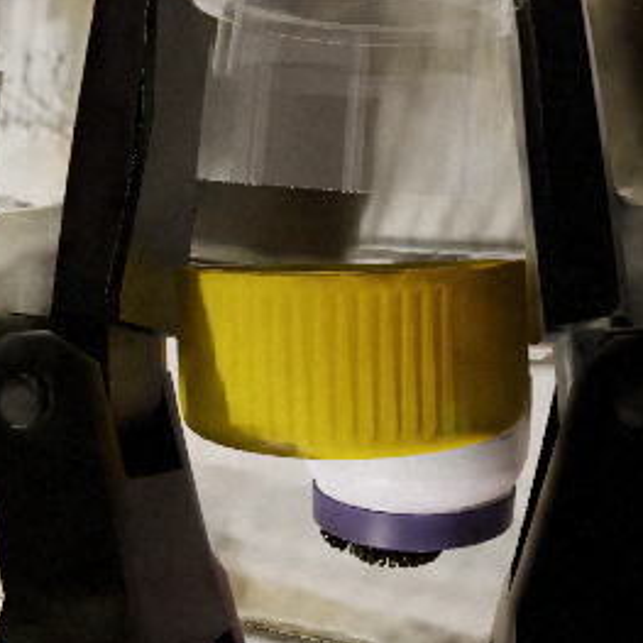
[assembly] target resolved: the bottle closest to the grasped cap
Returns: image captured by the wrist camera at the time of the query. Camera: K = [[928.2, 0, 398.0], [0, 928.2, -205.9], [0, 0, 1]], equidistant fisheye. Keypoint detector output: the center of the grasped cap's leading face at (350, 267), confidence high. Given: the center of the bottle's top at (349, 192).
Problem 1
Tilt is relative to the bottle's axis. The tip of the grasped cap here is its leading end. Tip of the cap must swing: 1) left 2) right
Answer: 2
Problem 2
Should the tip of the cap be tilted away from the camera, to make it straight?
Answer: No
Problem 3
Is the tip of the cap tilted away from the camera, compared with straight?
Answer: Yes
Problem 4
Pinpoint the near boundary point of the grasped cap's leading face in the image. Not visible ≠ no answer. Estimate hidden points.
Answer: (349, 272)
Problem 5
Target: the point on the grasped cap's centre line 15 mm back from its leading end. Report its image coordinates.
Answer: (355, 409)
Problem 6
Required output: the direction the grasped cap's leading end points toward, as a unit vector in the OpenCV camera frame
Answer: [-0.04, -0.88, 0.46]
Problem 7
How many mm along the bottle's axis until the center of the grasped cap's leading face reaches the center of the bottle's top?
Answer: 8 mm
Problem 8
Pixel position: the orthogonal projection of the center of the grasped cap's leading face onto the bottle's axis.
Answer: (344, 270)
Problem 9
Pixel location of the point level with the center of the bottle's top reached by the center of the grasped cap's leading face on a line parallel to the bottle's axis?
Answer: (354, 192)
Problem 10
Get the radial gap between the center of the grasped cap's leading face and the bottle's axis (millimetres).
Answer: 5 mm
